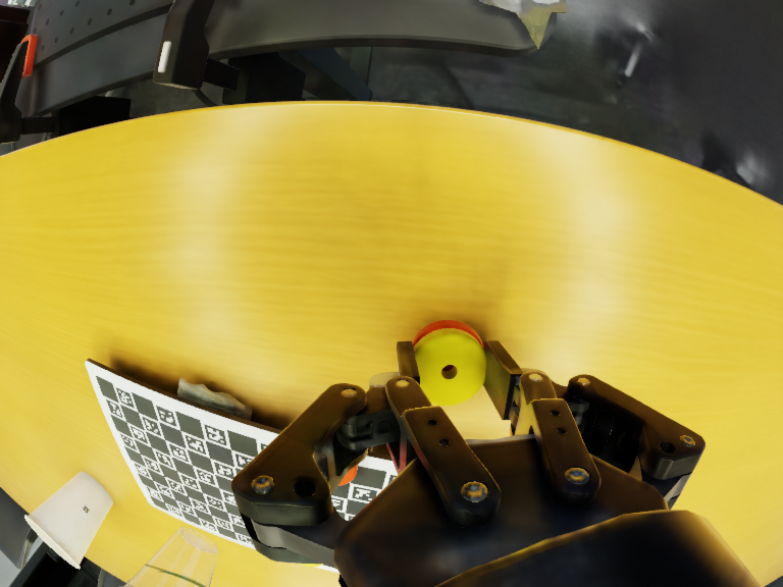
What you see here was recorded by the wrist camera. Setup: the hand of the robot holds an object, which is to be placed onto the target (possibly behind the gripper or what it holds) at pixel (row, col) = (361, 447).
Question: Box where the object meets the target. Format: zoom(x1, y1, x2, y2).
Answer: zoom(370, 280, 530, 440)
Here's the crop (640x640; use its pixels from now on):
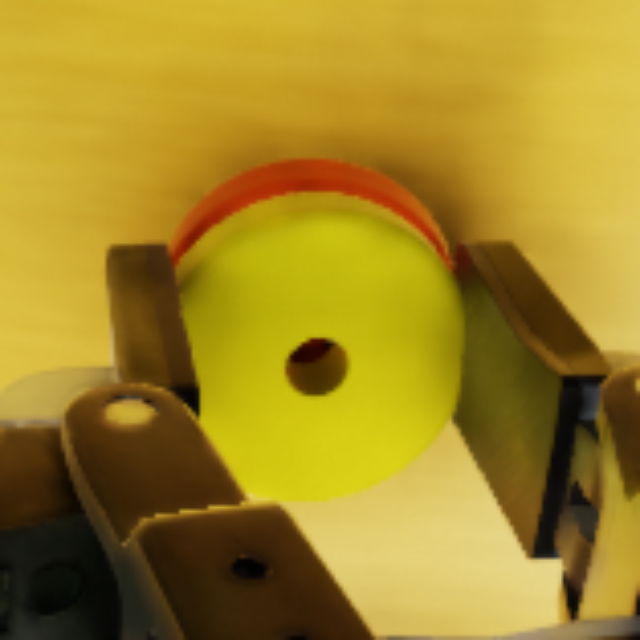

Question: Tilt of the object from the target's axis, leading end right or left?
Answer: left

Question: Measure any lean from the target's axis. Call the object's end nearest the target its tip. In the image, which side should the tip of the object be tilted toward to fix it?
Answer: Right

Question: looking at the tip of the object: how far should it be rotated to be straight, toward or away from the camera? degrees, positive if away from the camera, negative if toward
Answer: -7°

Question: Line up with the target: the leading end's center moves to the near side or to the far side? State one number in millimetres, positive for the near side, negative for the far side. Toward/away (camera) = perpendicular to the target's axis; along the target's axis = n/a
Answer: -0.2

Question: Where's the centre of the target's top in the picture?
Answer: (308, 323)

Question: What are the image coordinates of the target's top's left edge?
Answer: (157, 334)

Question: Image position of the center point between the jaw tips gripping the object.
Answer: (307, 317)

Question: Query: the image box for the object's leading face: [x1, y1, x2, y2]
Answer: [149, 189, 454, 470]

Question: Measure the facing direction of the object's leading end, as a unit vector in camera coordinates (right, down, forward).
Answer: [-0.02, -0.22, 0.98]

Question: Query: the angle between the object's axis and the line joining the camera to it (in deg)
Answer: 26°

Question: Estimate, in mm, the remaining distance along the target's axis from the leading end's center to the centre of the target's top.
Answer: 3.3 mm

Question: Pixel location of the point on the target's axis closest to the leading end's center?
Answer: (309, 336)

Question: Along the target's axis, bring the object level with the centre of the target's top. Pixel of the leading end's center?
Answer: (303, 322)
